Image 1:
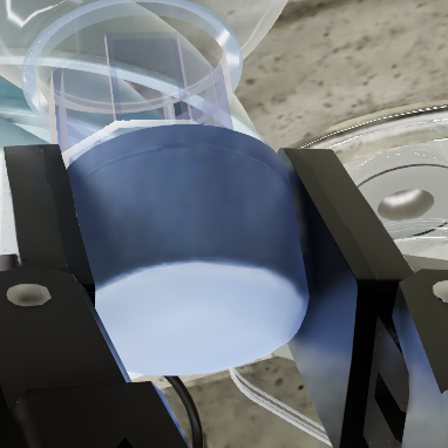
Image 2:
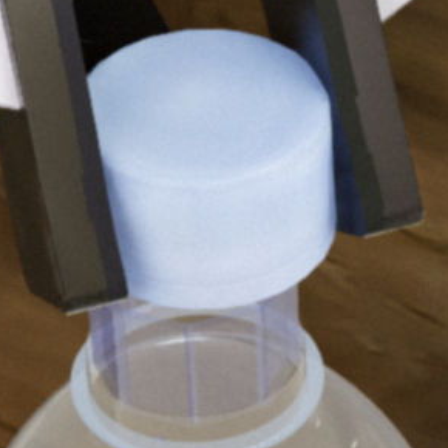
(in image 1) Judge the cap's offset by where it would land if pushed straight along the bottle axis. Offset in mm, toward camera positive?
1 mm
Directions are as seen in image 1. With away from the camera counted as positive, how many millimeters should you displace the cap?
1 mm
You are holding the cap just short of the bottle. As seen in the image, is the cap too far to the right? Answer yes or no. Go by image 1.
Yes
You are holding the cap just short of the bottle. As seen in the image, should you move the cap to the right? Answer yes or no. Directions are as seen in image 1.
No
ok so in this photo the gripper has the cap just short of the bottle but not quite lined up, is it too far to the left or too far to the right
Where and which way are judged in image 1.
too far to the right
